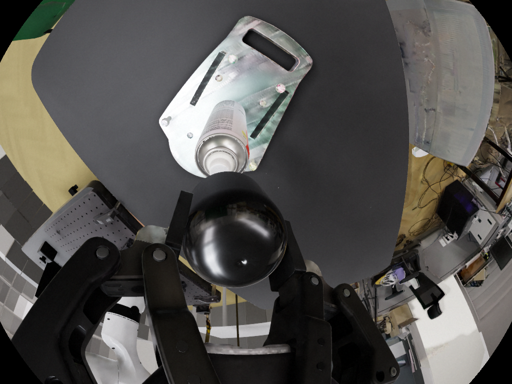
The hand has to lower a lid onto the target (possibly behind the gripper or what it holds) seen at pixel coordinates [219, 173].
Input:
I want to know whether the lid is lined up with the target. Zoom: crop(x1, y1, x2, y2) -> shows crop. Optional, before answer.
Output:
crop(130, 130, 330, 330)
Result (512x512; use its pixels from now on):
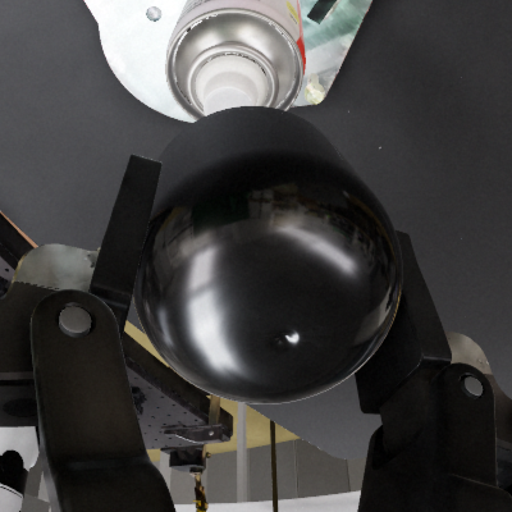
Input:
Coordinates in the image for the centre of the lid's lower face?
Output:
(250, 208)
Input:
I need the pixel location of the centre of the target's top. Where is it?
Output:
(228, 110)
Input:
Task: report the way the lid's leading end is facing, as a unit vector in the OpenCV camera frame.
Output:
[-0.23, -0.31, 0.92]
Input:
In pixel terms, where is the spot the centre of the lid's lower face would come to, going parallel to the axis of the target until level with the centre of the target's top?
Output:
(255, 111)
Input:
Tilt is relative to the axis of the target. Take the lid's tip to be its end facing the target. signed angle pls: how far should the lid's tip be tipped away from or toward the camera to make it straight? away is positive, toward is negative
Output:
-21°
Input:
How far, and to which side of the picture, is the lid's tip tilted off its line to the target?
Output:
6° to the left
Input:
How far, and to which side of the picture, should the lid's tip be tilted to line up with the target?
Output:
6° to the right
